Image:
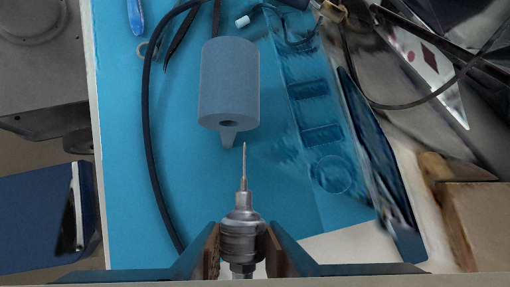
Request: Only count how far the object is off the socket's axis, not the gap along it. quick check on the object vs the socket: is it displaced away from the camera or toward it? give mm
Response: toward the camera, 13.0 mm
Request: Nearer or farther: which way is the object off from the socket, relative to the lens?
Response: Nearer
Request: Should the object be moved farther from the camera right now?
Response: Yes
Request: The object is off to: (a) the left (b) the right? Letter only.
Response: b
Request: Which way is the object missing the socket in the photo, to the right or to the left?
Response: It's missing it to the right.
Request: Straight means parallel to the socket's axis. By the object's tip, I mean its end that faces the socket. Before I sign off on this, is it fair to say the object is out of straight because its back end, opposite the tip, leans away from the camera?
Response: Yes
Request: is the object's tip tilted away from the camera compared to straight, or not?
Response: no
